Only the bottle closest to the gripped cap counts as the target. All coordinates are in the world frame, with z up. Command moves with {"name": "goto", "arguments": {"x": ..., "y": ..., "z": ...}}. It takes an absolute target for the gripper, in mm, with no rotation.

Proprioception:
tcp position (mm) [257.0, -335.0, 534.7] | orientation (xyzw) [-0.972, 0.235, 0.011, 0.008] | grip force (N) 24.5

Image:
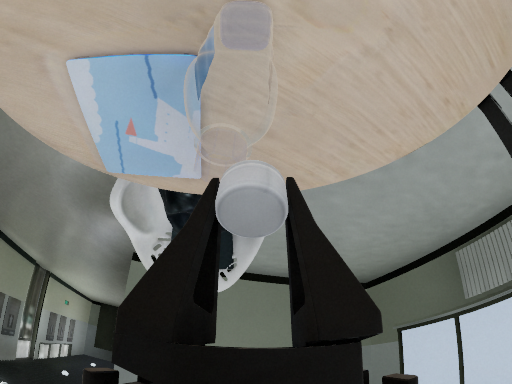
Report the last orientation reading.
[-0.972, 0.235, 0.011, 0.008]
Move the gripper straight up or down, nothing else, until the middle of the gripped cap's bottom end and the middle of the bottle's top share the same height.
{"name": "goto", "arguments": {"x": 257.0, "y": -335.0, "z": 527.5}}
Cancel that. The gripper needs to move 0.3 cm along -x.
{"name": "goto", "arguments": {"x": 254.0, "y": -335.0, "z": 534.7}}
